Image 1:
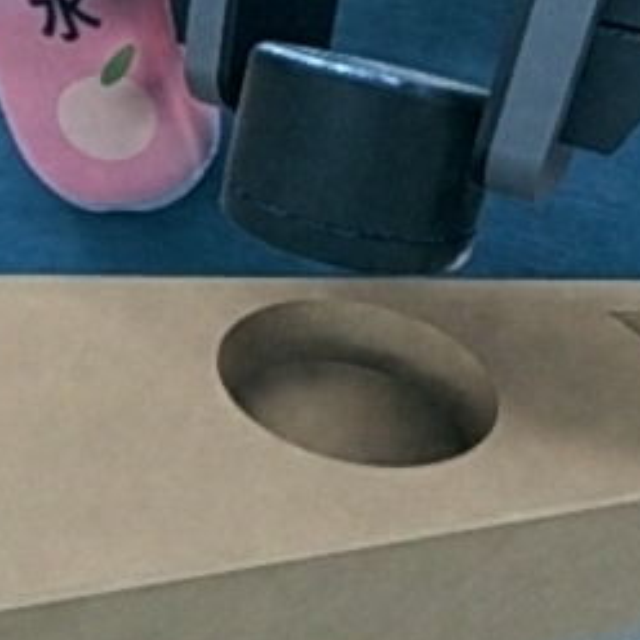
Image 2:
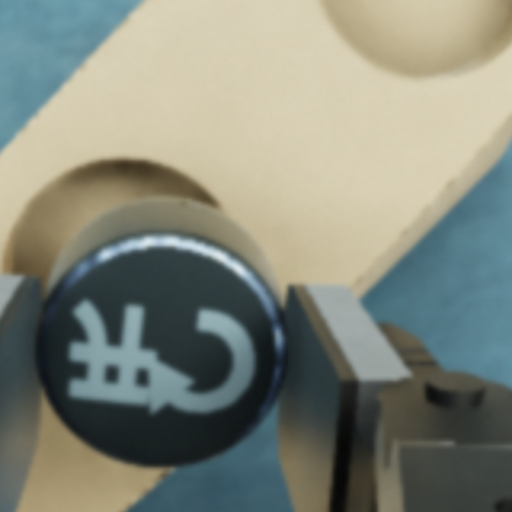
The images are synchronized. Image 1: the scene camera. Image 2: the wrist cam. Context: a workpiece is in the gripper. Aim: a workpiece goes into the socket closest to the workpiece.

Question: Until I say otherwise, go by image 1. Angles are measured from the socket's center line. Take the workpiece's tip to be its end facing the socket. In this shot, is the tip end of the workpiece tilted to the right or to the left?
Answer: It's tilted to the left.

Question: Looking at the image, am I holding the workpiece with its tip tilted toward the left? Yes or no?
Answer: Yes

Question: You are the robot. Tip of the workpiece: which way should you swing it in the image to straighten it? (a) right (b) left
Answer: a

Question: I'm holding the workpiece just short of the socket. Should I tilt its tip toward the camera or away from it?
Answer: Away from the camera.

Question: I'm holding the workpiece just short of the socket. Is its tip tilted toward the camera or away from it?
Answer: Toward the camera.

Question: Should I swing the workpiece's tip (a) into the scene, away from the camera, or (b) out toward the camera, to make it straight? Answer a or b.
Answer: a

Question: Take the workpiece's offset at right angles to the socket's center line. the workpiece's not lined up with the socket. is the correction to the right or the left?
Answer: to the right

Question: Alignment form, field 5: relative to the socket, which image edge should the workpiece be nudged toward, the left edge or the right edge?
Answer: Right edge

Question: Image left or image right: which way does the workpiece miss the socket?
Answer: Image left

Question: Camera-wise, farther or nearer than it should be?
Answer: Farther

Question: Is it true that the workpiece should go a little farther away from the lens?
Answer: No
